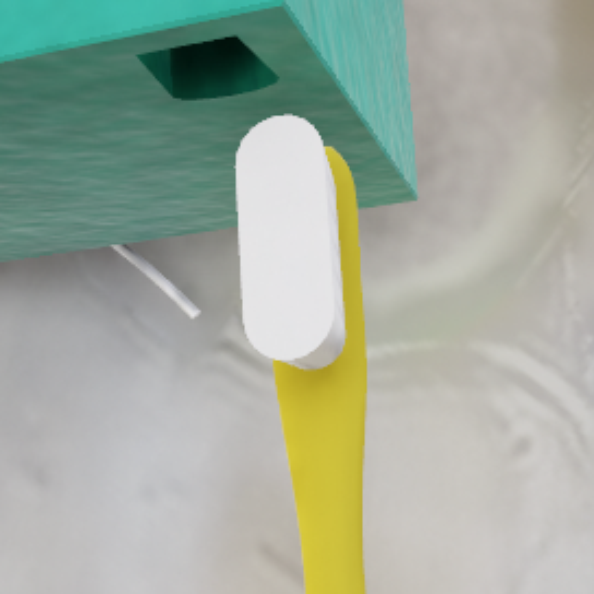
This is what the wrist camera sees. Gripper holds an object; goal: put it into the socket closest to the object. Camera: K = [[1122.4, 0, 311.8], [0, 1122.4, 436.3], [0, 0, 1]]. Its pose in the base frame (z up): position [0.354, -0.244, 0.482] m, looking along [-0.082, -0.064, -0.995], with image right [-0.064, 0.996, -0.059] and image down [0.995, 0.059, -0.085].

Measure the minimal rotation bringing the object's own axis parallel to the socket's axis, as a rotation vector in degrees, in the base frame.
[-1, 7, 0]
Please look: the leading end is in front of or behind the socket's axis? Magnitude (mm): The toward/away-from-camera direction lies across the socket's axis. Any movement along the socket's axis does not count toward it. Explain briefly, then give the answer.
Leading end at (293, 135), socket at (210, 71)
Gap along the axis ≈ 8.6 mm
Pushed straight in, it lands at (289, 68)
Its miss has a component of 0.3 px away from the viewer
Scale that way ≈ 3.4 px/mm
Offset = 0.3 / 3.4 = 0.1 mm
Final answer: 0.1 mm behind
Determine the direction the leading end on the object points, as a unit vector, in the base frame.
[-0.98, -0.13, -0.12]
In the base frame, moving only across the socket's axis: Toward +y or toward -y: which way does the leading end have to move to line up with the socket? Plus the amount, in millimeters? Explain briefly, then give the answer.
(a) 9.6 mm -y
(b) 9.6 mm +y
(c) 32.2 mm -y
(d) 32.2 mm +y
Move to the right ≈ -9.7 mm, along [-0.13, 0.99, -0.09]
Move away from the viewer ≈ -0.1 mm, along [0.01, -0.09, -1.00]
y: -9.7 × 0.99 + -0.1 × -0.09 = -9.6 mm
Final answer: a
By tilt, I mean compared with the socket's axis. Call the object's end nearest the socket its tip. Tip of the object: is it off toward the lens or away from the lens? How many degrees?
Away from the lens, 7°
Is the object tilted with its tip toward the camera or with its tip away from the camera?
It's tilted 7° with its tip away from the camera.
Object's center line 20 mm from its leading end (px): (303, 290)
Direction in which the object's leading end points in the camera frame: [-0.06, -0.98, 0.21]
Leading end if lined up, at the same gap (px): (214, 139)
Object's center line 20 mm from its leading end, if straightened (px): (304, 296)
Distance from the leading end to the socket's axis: 9.7 mm
